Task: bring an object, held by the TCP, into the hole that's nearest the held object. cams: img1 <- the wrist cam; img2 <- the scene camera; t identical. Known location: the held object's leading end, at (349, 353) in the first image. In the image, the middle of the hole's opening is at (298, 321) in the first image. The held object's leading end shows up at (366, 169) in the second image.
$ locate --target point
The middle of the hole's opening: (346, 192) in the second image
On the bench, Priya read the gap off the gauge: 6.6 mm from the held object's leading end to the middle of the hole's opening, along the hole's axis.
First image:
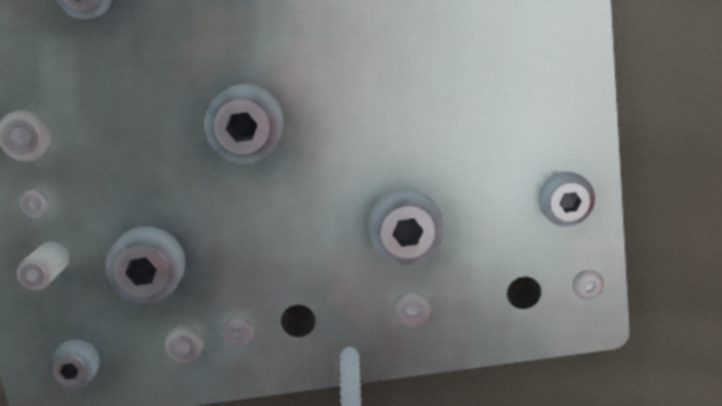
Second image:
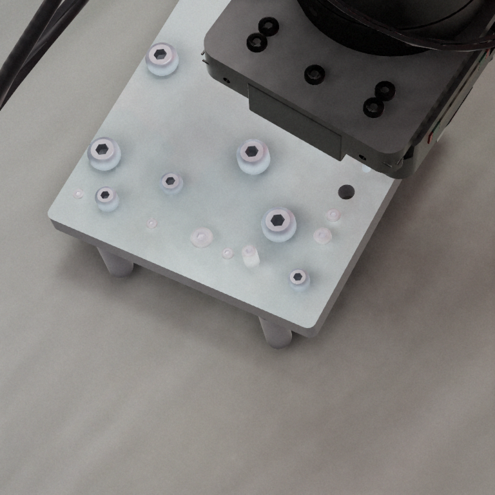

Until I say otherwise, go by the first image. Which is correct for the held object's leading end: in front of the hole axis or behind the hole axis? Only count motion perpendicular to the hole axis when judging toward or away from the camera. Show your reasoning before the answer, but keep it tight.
The first image: leading end at (349, 353), hole at (298, 321)
The second image: leading end at (366, 169), hole at (346, 192)
Let g be the gap along the axis, d the offset away from the first image's camera, and s the offset to the right in the first image
s ≈ 9.1 mm
In the first image it looks 4.6 mm out along the axis: 0.4 g + 0.91 d - 0.08 s = 4.6
In the second image it looks 6.9 mm out along the axis: 0.47 g - 0.63 d + 0.61 s = 6.9
Solving: g = 6.7 mm, d = 2.9 mm
=> behind
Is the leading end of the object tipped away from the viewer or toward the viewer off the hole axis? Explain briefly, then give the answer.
Leading end at (349, 353)
10 mm back along its center line: (350, 392)
If it were straight, that would be at (350, 381)
The difference has a component of 11.3 px away from the viewer
At about 5.72 px/mm, that's 11.3 / 5.72 = 2.0 mm
Its back end leans asin(2.0 / 10) = 12° that way, so its leading end points toward the viewer
=> toward
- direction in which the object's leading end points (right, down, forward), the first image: [-0.03, -0.44, 0.90]
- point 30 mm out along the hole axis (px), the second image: (339, 152)
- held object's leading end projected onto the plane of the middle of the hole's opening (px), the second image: (367, 177)
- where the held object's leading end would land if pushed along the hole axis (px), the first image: (348, 337)
